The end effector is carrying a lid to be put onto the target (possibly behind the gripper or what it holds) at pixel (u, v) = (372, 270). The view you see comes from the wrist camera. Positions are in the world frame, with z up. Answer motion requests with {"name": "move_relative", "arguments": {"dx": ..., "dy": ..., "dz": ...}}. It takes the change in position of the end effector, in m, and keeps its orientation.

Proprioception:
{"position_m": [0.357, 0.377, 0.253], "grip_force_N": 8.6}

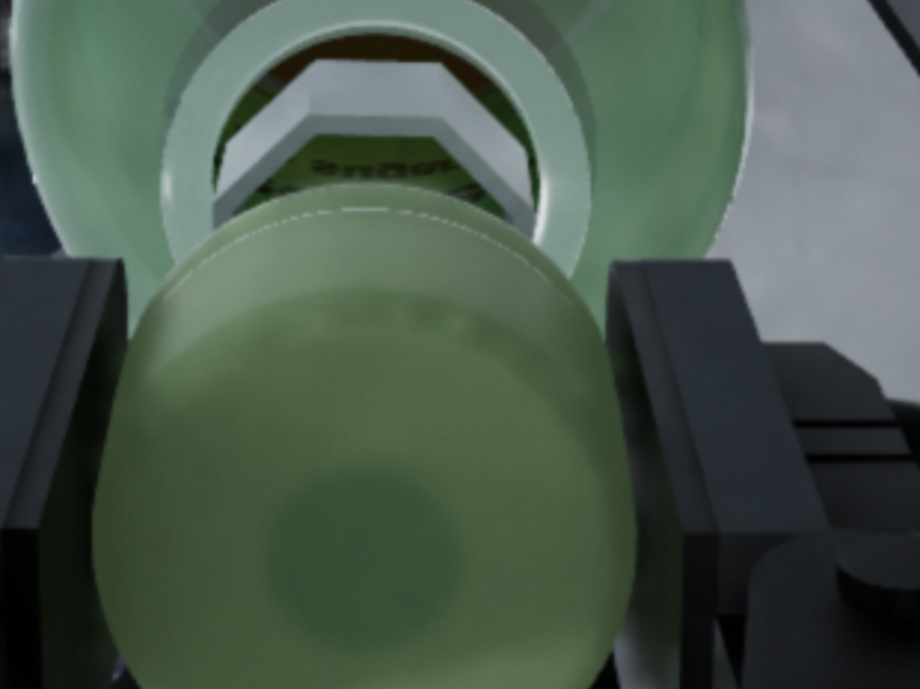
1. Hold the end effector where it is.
{"name": "move_relative", "arguments": {"dx": 0.000, "dy": 0.000, "dz": 0.000}}
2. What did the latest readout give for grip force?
8.6 N
